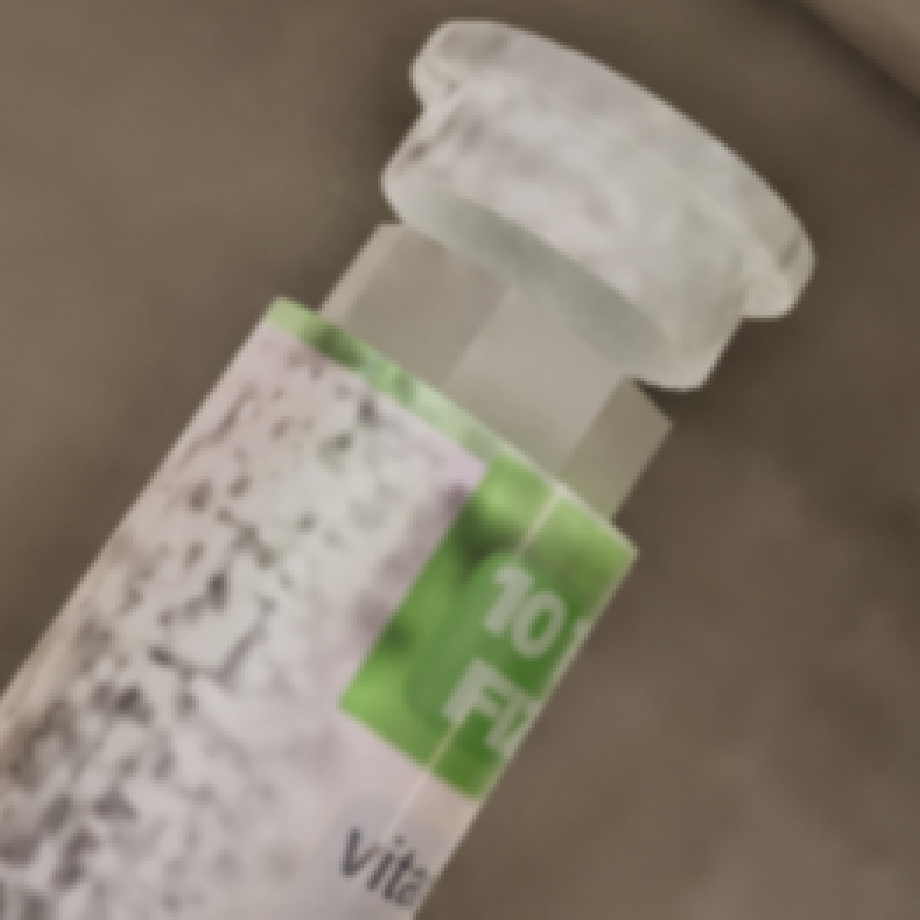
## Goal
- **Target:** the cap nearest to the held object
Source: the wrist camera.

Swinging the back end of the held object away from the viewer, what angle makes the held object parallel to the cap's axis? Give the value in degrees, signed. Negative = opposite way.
-4
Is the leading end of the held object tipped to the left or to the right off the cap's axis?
right
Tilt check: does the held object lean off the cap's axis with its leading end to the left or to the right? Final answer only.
right
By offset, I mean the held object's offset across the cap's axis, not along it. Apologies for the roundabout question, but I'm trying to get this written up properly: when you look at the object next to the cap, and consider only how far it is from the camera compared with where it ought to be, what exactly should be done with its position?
Move it farther from the camera
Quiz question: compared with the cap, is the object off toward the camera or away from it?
Toward it
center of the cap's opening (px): (538, 282)
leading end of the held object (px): (524, 321)
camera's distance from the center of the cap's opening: 17.8 cm
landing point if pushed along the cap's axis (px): (571, 245)
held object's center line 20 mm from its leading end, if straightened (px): (359, 583)
